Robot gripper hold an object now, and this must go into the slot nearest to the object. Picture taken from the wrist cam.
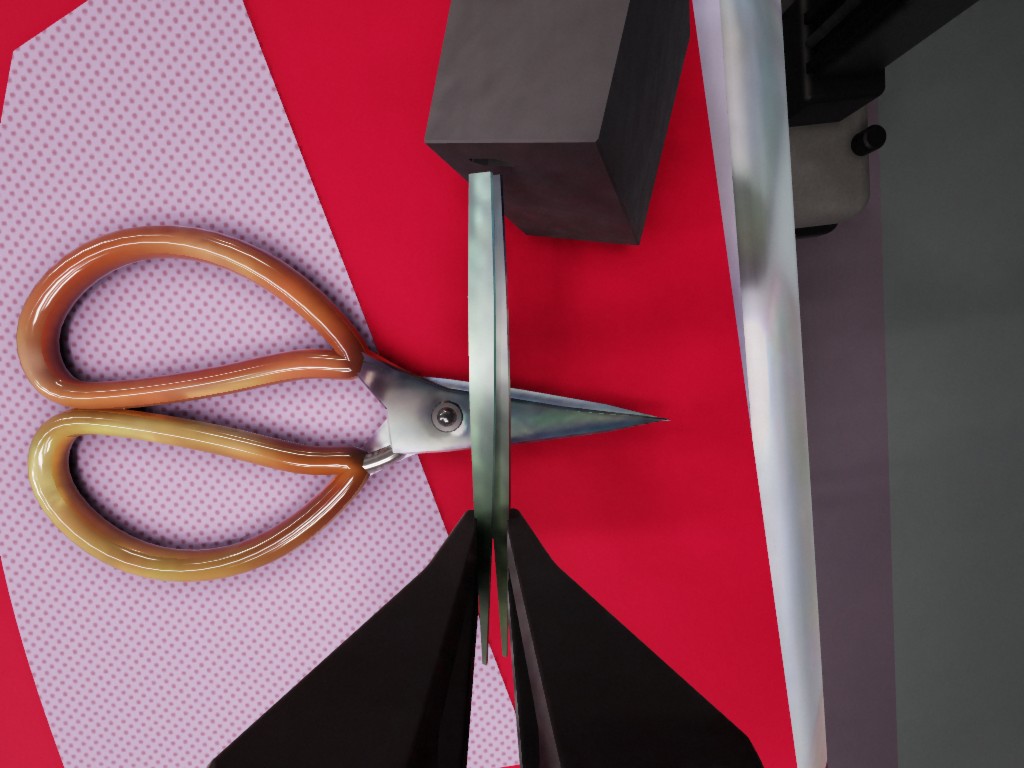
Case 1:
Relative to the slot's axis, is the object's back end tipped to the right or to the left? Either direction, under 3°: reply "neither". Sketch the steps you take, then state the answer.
Leading end at (485, 173)
50 mm back along its center line: (489, 408)
If it were straight, that would be at (435, 411)
The difference has a component of 53.8 px to the right
At about 4.5 px/mm, that's 53.8 / 4.5 = 12.0 mm
Its back end leans asin(12.0 / 50) = 14° that way, so its leading end points to the left
Final answer: right
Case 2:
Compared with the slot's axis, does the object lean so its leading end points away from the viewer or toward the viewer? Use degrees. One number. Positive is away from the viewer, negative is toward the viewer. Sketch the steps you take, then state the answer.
If it were straight, the object would be seen about 69° from end-on
It's seen about 77° from end-on
Its back end leans 77 - 69 = 8° away from the viewer, so its leading end points toward the viewer
Final answer: -8
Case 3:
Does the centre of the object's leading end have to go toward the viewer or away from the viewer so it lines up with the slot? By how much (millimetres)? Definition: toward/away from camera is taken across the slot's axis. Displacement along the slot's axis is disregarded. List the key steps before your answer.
Leading end at (485, 173), slot at (491, 162)
Gap along the axis ≈ 6.0 mm
Pushed straight in, it lands at (491, 142)
Its miss has a component of 18.9 px toward the viewer
Scale that way ≈ 2.1 px/mm
Offset = 18.9 / 2.1 = 9.0 mm
Final answer: away, 9.0 mm
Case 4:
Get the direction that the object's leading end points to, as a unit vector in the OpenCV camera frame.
[-0.01, -0.97, -0.24]
